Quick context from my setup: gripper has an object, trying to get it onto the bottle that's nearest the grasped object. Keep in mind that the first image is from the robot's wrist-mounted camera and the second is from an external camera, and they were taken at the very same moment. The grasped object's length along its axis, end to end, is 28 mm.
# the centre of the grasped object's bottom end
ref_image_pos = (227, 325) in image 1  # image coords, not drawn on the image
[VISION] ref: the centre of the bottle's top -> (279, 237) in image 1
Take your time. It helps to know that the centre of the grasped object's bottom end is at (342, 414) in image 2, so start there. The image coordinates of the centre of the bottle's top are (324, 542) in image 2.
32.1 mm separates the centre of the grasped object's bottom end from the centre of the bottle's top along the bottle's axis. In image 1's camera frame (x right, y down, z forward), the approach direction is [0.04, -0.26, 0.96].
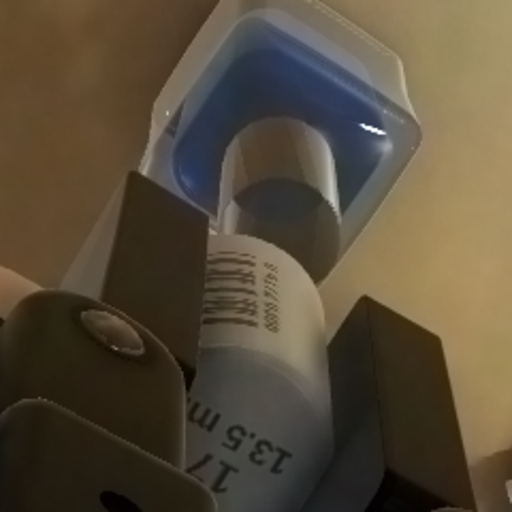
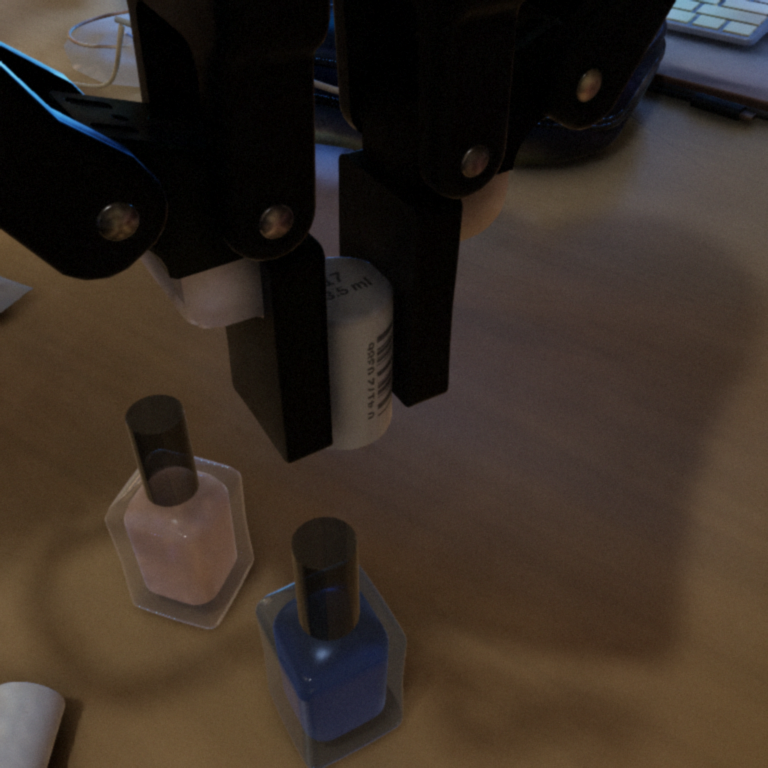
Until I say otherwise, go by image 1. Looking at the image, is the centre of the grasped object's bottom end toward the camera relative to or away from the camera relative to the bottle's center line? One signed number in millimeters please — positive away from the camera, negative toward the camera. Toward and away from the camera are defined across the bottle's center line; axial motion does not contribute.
-2.1
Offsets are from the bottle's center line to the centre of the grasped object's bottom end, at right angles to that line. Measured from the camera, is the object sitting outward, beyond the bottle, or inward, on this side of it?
Inward
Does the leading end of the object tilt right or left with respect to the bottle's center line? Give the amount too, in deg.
1° left
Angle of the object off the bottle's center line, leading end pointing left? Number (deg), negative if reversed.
1
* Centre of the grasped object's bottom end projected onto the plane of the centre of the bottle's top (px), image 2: (346, 530)
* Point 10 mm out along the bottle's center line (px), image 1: (279, 268)
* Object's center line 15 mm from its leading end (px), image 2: (340, 348)
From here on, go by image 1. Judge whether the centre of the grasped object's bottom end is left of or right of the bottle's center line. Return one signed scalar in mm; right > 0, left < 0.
-4.7
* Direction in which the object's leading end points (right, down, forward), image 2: [-0.01, 0.73, 0.68]
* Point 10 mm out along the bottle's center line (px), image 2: (322, 510)
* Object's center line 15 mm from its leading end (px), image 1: (225, 388)
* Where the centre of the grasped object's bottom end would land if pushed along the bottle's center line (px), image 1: (234, 216)
